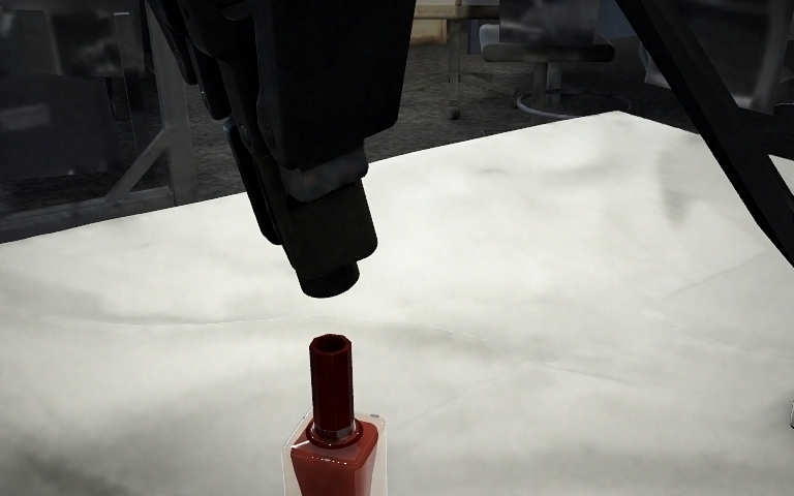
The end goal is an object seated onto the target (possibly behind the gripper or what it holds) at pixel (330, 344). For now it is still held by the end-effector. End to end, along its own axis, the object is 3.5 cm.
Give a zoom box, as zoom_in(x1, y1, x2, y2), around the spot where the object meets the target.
zoom_in(240, 220, 410, 390)
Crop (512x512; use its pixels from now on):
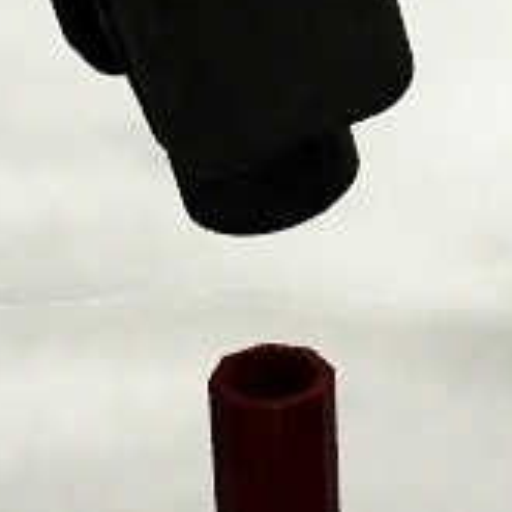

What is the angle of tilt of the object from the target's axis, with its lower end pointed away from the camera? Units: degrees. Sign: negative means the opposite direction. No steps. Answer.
7

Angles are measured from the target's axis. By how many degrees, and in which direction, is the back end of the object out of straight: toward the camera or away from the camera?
7°, toward the camera

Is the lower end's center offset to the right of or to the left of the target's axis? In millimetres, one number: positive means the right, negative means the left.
1.0

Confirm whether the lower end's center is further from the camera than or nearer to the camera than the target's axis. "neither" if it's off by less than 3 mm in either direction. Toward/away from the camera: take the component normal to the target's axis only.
nearer

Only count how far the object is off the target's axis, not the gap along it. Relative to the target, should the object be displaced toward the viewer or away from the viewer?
Away from the viewer

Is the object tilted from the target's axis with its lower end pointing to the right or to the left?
right

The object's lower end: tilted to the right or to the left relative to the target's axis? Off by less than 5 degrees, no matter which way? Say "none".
right
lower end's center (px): x=272, y=182
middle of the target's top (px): x=271, y=374
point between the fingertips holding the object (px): x=236, y=74
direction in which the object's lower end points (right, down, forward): [0.20, 0.82, 0.53]
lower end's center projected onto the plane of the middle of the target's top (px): x=283, y=418
